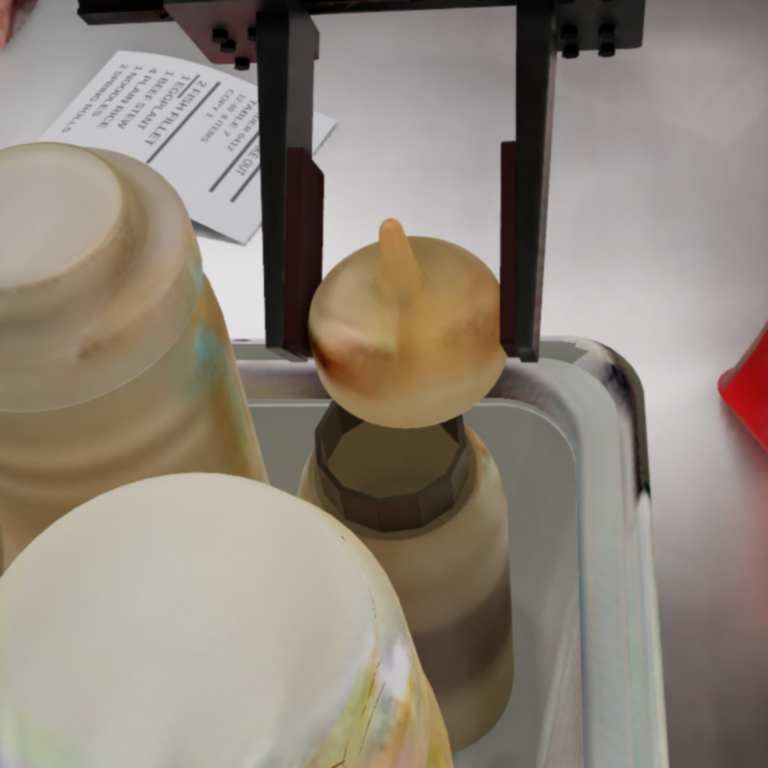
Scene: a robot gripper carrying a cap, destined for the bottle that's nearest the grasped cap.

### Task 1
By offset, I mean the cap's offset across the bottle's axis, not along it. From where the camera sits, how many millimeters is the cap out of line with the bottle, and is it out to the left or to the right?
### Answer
7.7 mm, to the right

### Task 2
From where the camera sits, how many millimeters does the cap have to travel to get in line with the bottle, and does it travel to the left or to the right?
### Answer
7.7 mm, to the left

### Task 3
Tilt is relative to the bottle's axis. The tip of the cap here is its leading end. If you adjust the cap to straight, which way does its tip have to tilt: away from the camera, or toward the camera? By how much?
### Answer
Toward the camera, 2 degrees

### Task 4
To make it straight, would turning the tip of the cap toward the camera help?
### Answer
Yes

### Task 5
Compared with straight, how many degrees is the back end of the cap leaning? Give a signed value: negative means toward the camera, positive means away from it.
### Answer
-2°

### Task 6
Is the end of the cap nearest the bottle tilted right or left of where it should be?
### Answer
right

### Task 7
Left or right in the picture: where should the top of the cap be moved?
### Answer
Right

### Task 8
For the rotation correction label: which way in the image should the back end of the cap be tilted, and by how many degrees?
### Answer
Right, 2°
